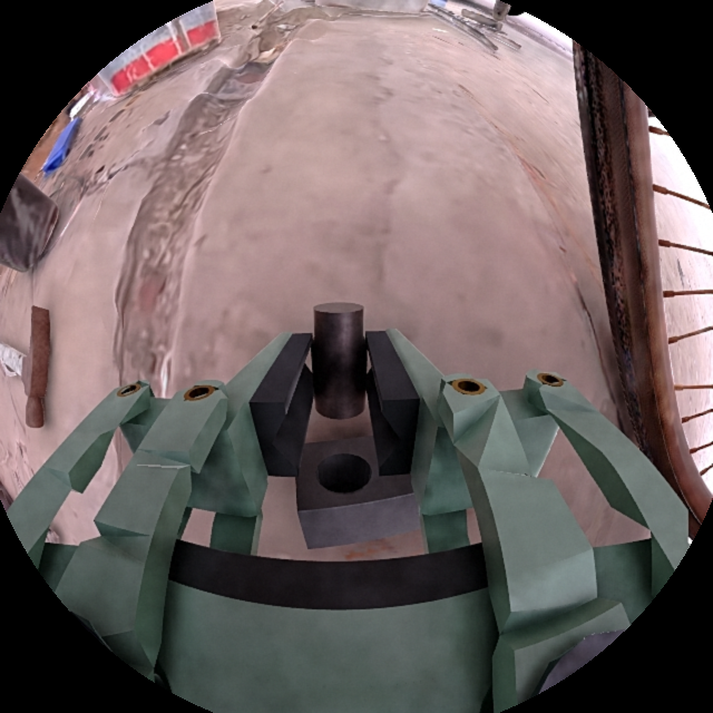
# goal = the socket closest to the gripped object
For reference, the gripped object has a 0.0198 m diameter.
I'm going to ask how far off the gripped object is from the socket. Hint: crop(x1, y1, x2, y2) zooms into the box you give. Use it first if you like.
crop(180, 210, 460, 490)
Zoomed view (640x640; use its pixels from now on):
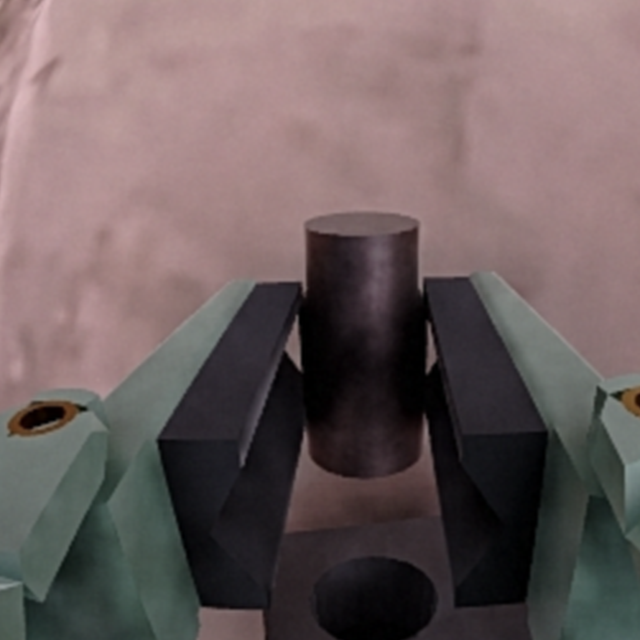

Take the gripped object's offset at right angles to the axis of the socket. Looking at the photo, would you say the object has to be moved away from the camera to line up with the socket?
No

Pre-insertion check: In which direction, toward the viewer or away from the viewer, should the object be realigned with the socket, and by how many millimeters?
Toward the viewer, 9.7 mm

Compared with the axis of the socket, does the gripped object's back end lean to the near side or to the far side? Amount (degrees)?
Near side, 1 degree
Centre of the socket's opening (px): [373, 598]
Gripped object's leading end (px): [365, 444]
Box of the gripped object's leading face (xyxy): [307, 415, 424, 479]
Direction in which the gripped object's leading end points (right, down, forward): [-0.01, 0.92, 0.38]
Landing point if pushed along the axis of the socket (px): [370, 563]
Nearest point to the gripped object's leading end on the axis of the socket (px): [369, 476]
